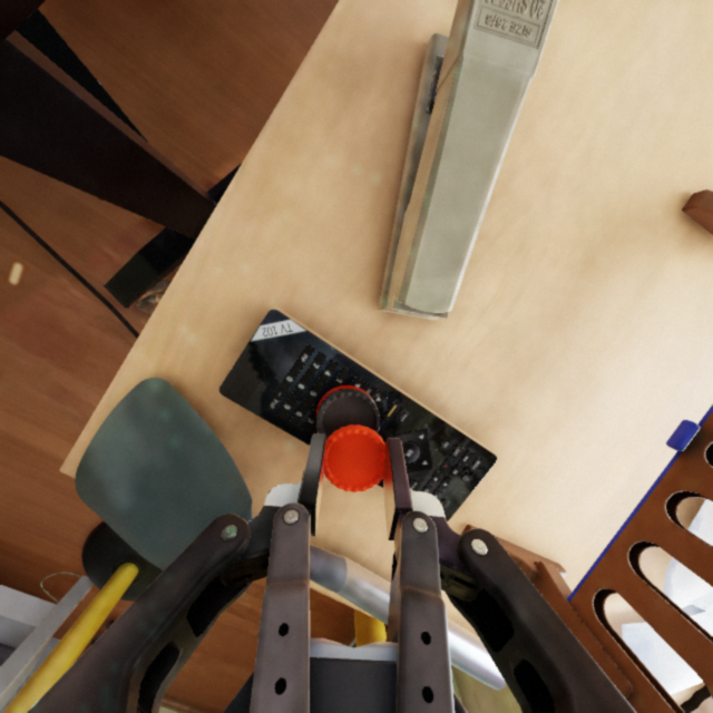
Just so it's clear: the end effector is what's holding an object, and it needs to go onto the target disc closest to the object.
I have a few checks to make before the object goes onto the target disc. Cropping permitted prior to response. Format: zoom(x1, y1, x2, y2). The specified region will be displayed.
zoom(270, 370, 450, 550)
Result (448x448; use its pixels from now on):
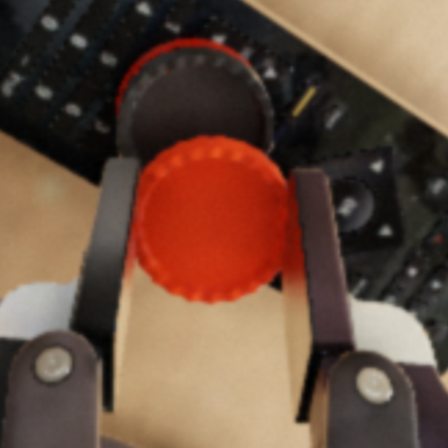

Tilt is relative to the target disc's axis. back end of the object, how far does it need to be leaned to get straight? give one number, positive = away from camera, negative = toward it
+4°

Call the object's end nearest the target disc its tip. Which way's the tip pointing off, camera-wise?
Away from the camera.

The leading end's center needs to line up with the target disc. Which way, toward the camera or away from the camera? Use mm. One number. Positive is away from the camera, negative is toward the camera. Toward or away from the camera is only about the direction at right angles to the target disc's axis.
-16

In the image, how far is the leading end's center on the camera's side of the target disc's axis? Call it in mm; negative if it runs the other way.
-16

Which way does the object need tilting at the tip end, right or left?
Left

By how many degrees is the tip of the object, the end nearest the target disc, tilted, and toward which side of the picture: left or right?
4° to the right

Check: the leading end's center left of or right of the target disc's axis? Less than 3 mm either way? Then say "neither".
neither

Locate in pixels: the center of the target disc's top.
x=196, y=131

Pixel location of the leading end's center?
x=211, y=211

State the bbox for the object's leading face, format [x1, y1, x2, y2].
[131, 135, 291, 285]

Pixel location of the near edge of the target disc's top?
x=185, y=55

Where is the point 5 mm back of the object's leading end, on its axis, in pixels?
x=211, y=224

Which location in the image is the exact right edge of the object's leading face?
x=291, y=200

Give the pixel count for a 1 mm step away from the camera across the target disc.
4.5

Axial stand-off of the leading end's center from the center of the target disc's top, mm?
5 mm

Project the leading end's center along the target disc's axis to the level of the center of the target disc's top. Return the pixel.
x=209, y=199
